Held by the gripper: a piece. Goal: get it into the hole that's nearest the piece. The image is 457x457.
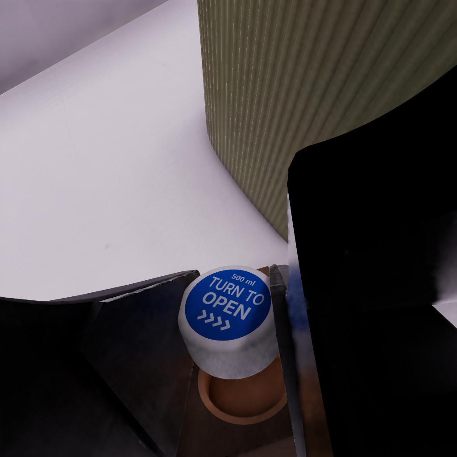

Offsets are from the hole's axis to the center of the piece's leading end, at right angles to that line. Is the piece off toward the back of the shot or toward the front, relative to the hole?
Toward the front

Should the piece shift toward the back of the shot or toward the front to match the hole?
Toward the back

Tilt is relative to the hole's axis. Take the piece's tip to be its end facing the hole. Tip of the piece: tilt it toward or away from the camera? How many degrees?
Toward, 6°
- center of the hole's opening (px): (245, 372)
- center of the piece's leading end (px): (235, 331)
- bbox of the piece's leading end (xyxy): [187, 292, 284, 379]
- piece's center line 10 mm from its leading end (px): (230, 311)
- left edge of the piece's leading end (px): (187, 344)
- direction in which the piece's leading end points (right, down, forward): [0.16, 0.77, 0.62]
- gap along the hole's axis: 30 mm
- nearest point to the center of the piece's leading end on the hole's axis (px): (232, 319)
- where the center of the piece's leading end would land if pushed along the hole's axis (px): (248, 385)
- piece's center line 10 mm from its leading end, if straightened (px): (229, 309)
